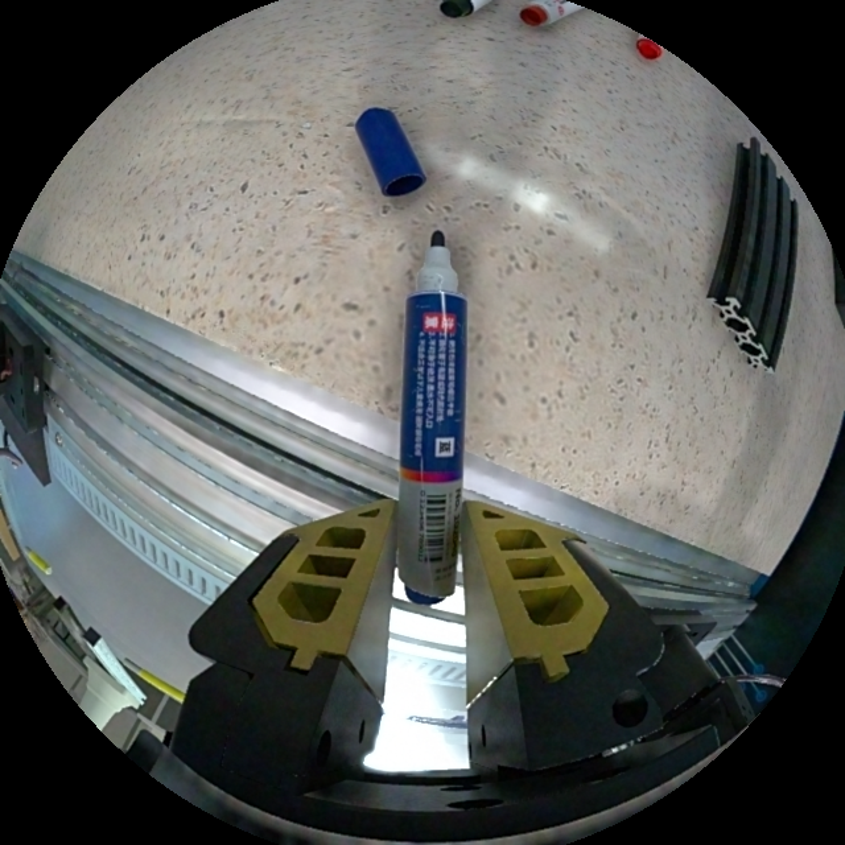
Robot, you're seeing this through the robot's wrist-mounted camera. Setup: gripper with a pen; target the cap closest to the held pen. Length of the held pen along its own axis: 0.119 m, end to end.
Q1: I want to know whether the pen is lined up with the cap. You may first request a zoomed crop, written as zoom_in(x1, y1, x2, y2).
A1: zoom_in(360, 150, 570, 360)
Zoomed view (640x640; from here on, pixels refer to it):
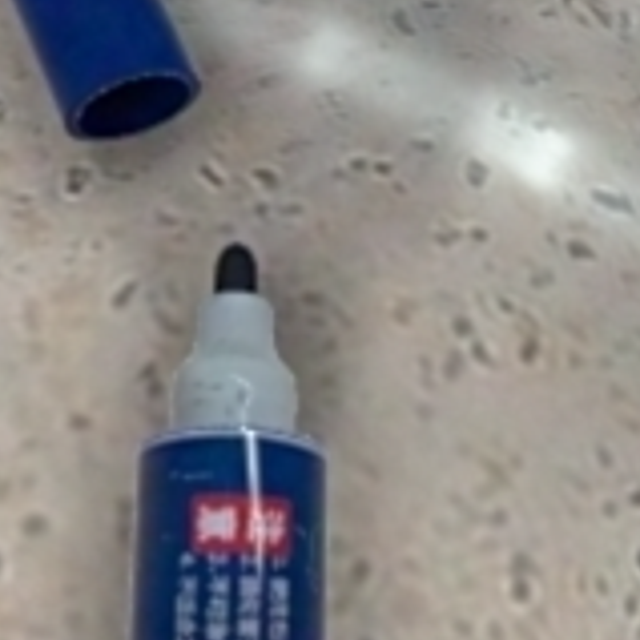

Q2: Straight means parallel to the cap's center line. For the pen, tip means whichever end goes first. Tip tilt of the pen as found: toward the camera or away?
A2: As found, the tip is tilted 14° away from the camera.

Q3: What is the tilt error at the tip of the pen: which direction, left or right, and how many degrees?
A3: Right, 19°

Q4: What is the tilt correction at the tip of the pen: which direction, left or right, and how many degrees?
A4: Left, 19°
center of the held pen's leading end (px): (236, 243)
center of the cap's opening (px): (133, 107)
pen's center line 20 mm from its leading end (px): (233, 417)
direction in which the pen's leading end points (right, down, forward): [0.03, -0.99, -0.10]
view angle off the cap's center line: 62°
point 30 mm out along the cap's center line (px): (231, 344)
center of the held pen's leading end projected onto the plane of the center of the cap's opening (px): (172, 95)
